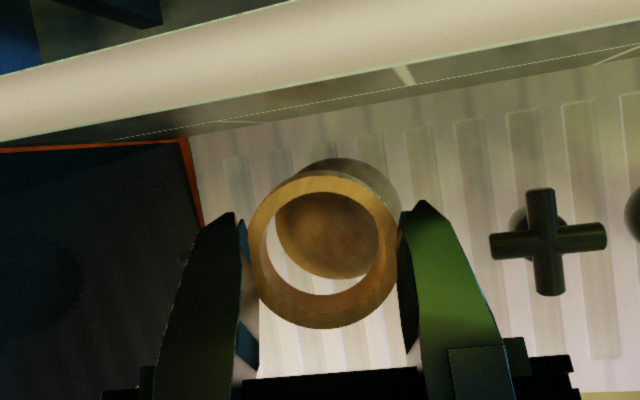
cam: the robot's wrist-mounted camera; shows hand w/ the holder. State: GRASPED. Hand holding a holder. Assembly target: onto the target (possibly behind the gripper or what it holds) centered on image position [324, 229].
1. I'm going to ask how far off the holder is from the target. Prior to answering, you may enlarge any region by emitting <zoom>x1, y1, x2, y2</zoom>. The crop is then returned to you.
<zoom>170, 80, 420, 330</zoom>
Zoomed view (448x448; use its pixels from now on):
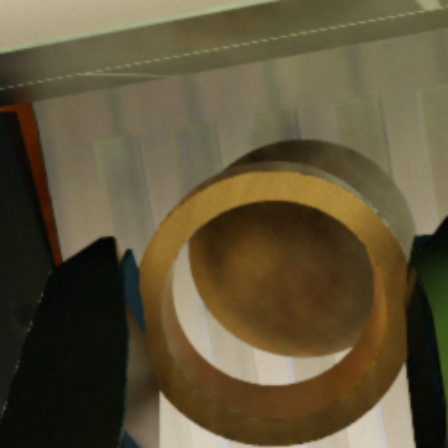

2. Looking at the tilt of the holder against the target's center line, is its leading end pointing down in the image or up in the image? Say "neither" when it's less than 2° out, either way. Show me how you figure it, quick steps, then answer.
Leading end at (273, 288)
10 mm back along its center line: (273, 303)
If it were straight, that would be at (258, 302)
The difference has a component of 0.2 px down in the image
At about 6.53 px/mm, that's 0.2 / 6.53 = 0.0 mm
Its back end leans asin(0.0 / 10) = 0° that way
Final answer: neither

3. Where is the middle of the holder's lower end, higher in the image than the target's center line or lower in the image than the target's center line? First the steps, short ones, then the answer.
Leading end at (273, 288), target at (276, 267)
Gap along the axis ≈ 4.6 mm
Pushed straight on, it lands at (279, 282)
Its miss has a component of 14.7 px down in the image
Scale that way ≈ 5.95 px/mm
Offset = 14.7 / 5.95 = 2.5 mm
Final answer: lower

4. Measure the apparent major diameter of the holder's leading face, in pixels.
255 px

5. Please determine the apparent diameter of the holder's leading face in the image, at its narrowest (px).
248 px

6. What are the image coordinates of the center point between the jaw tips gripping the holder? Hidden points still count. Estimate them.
(268, 248)

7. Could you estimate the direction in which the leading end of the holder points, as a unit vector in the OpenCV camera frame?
[0.00, -0.14, 0.99]

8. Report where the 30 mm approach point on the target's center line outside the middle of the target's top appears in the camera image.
(227, 310)

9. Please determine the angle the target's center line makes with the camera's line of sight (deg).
17°

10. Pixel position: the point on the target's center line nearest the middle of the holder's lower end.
(270, 272)
